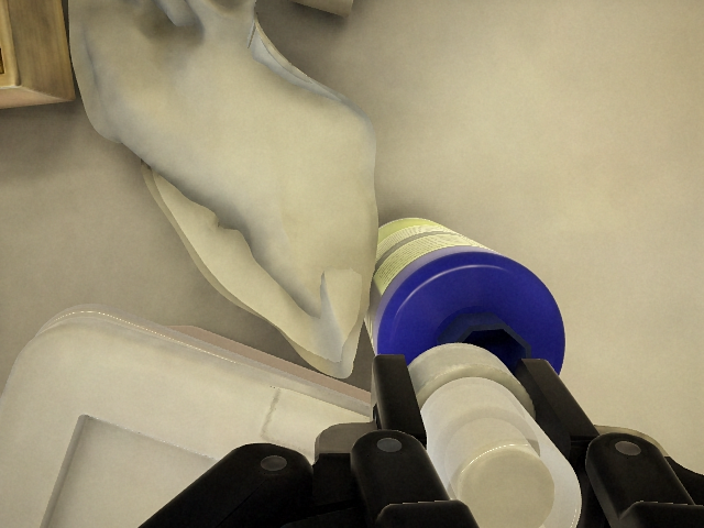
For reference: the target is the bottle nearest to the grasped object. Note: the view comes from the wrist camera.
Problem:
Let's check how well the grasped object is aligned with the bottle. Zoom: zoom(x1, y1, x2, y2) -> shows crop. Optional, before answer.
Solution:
zoom(310, 208, 630, 528)
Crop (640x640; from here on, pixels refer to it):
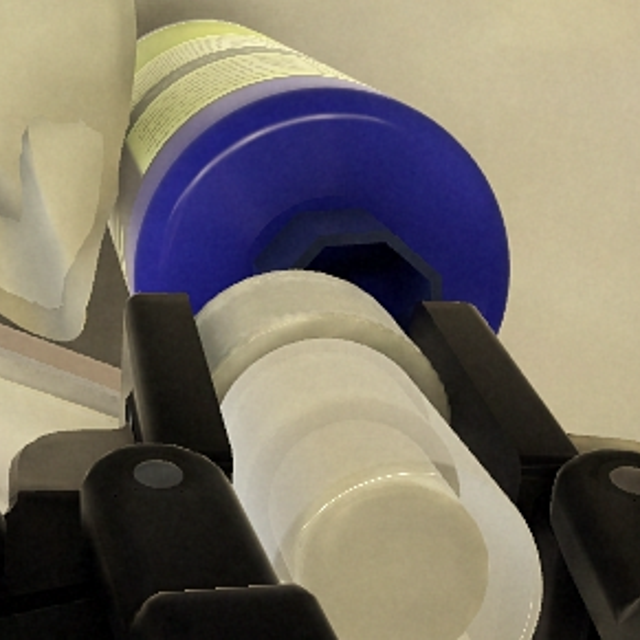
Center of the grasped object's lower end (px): x=290, y=391
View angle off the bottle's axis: 20 deg
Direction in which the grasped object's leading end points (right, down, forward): [-0.05, -0.13, 0.99]
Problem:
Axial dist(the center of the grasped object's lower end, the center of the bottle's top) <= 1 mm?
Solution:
No
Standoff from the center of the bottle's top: 1.47 cm
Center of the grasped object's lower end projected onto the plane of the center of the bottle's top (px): x=267, y=354
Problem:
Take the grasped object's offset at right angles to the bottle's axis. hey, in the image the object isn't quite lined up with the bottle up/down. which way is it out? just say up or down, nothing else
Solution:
down
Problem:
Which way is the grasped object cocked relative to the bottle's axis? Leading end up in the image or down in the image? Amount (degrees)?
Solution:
0 deg
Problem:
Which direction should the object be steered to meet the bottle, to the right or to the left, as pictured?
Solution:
It should be steered to the right.
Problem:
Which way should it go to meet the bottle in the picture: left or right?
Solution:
Right
